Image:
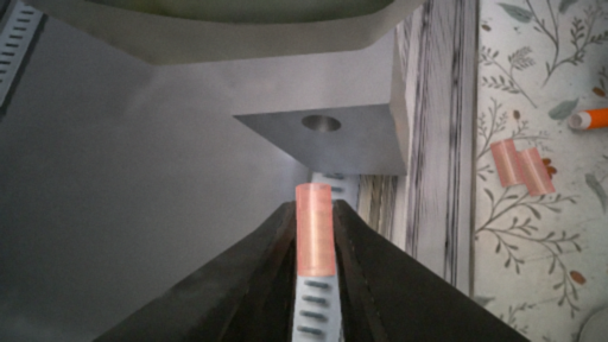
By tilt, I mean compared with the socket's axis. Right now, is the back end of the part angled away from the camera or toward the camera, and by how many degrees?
Toward the camera, 4 degrees

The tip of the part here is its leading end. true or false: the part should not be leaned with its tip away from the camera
true

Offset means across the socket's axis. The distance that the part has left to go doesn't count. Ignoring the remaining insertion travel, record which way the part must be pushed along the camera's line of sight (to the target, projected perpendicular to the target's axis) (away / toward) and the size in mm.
Away, 2.2 mm

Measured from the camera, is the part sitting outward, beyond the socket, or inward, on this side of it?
Inward

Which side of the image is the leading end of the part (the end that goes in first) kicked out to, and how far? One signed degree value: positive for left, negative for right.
9°

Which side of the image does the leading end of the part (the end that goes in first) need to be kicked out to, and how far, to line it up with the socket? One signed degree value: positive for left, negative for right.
-9°

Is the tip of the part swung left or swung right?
It's swung left.
